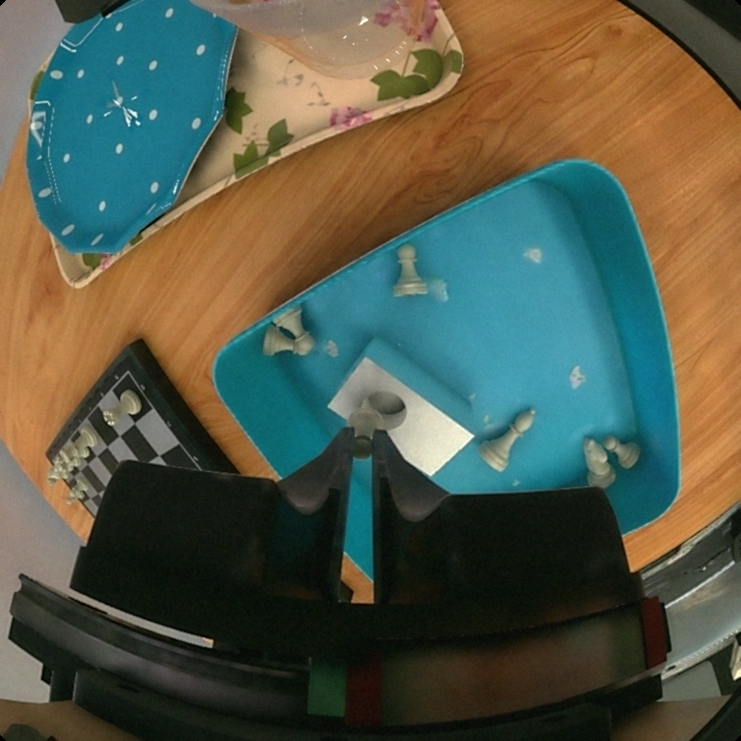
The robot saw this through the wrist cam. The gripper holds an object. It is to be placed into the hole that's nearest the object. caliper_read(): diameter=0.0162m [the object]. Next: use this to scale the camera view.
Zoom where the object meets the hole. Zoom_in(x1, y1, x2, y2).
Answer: zoom_in(280, 320, 430, 470)
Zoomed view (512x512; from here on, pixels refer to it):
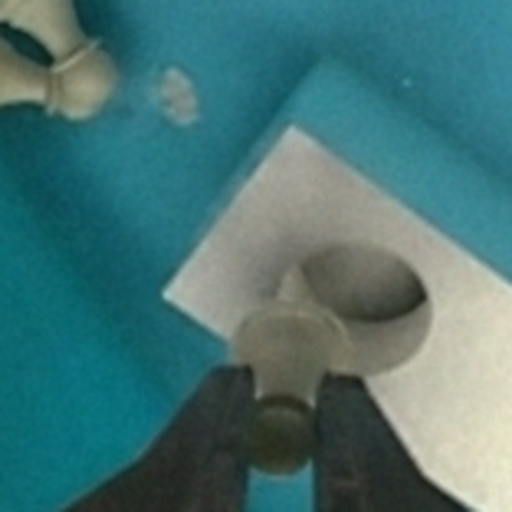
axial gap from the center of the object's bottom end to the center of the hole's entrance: 7.7 mm
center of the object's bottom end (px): (291, 350)
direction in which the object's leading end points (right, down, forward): [0.06, -0.42, 0.91]
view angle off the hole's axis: 31 degrees
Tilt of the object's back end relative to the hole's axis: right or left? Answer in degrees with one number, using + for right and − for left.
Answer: 7
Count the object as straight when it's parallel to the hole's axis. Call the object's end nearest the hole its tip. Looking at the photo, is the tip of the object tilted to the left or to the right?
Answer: To the left.
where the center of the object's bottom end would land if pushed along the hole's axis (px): (302, 321)
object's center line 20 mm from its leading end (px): (279, 442)
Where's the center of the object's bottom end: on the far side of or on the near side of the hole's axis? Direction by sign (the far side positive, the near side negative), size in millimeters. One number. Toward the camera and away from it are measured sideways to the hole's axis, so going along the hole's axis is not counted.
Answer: 4.2
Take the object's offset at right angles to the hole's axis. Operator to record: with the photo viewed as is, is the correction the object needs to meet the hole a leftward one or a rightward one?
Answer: Rightward
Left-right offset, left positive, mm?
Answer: 6.3 mm
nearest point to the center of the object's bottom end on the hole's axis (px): (346, 339)
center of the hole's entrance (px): (354, 310)
